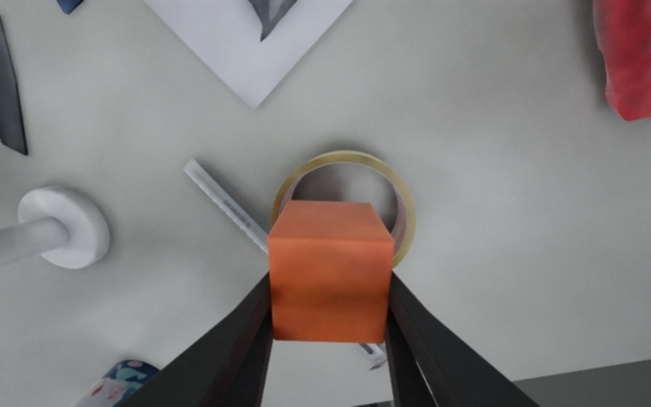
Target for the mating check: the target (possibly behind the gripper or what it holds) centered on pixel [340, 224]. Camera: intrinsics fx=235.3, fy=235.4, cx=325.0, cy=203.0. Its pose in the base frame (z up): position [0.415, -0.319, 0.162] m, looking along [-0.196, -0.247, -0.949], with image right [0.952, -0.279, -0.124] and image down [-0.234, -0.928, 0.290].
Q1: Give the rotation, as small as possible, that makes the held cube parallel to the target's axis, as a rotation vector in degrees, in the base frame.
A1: [-2, -6, 0]
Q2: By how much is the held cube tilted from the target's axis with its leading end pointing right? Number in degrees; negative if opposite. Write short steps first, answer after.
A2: Leading end at (328, 240)
30 mm back along its center line: (327, 268)
If it were straight, that would be at (321, 268)
The difference has a component of 6.4 px right
At about 2.09 px/mm, that's 6.4 / 2.09 = 3.1 mm
Its rear end leans asin(3.1 / 30) = 6° that way, so its leading end points left
=> -6
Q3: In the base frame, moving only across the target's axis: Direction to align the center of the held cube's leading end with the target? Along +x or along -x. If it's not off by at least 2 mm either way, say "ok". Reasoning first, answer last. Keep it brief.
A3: Move right ≈ 4.7 mm, along [0.89, -0.45, 0.00]
Move farther from the camera ≈ -10.2 mm, along [-0.45, -0.89, 0.00]
x: 4.7 × 0.89 + -10.2 × -0.45 = 8.8 mm
=> +x
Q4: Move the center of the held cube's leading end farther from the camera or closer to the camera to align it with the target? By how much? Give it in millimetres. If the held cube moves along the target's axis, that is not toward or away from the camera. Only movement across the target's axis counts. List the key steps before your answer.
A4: Leading end at (328, 240), target at (340, 224)
Gap along the axis ≈ 3.7 mm
Pushed straight in, it lands at (329, 238)
Its miss has a component of 15.3 px farther from the camera
Scale that way ≈ 1.51 px/mm
Offset = 15.3 / 1.51 = 10.1 mm
=> Closer, 10.1 mm
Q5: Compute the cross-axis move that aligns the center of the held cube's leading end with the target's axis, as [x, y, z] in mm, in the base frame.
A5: [8.8, 6.9, 0.0]
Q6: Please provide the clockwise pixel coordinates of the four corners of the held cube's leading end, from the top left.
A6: (287, 199), (371, 201), (365, 278), (289, 275)
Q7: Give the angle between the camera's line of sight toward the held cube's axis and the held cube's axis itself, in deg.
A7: 26°
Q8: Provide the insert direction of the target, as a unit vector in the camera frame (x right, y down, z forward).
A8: [0.12, -0.29, 0.95]
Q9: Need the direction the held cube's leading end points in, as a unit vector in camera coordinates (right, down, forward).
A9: [0.02, -0.29, 0.96]
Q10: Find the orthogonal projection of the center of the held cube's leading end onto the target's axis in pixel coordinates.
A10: (339, 227)
